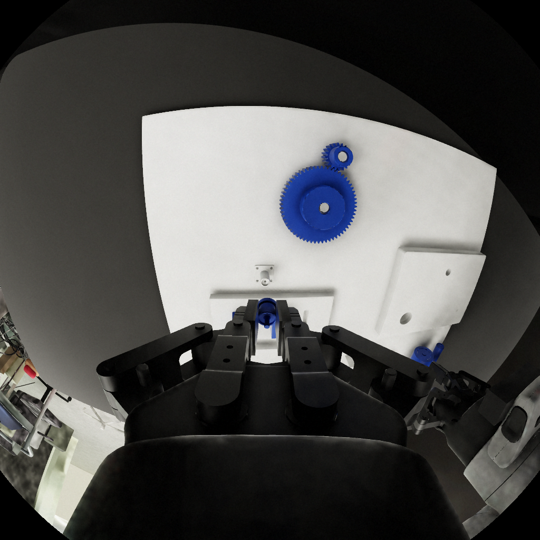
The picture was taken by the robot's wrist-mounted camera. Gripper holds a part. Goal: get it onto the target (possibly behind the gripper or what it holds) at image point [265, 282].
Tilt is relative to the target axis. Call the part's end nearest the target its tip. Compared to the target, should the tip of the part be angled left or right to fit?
Left.
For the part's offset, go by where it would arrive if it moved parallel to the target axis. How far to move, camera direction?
2.5 mm toward the camera.
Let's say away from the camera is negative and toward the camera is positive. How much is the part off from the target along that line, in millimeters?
-2.5 mm
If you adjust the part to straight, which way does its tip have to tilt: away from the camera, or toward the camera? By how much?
Away from the camera, 4.4 degrees
